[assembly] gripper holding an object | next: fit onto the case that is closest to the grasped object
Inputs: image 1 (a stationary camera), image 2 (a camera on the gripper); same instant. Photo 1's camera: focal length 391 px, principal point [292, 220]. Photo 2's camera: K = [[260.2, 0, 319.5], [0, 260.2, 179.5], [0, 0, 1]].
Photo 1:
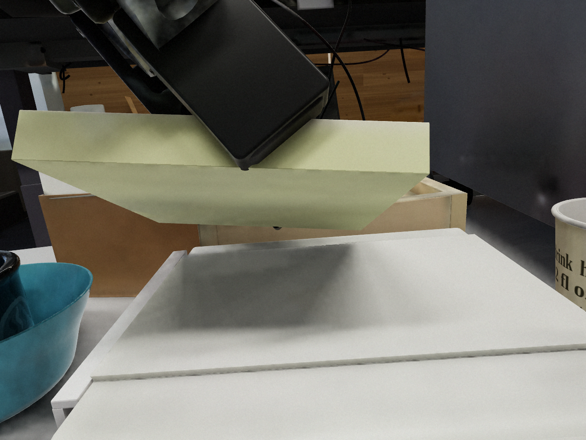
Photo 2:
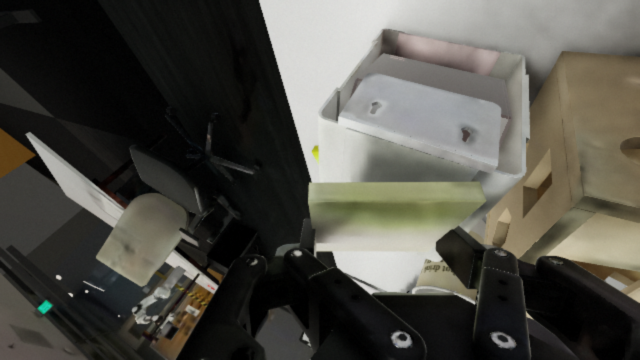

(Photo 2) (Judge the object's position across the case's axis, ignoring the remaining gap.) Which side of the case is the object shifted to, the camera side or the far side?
The camera side, 21.9 mm.

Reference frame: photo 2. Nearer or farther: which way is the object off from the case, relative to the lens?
Nearer

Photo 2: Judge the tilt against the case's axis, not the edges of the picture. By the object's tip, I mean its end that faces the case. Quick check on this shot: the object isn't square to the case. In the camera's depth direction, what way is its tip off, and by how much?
Toward the camera, 7°

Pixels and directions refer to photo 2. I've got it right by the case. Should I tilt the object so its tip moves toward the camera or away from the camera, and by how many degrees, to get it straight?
Tip away from the camera, 7°

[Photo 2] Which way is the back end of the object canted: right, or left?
It's canted right.

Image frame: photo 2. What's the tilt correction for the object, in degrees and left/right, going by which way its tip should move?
25° right
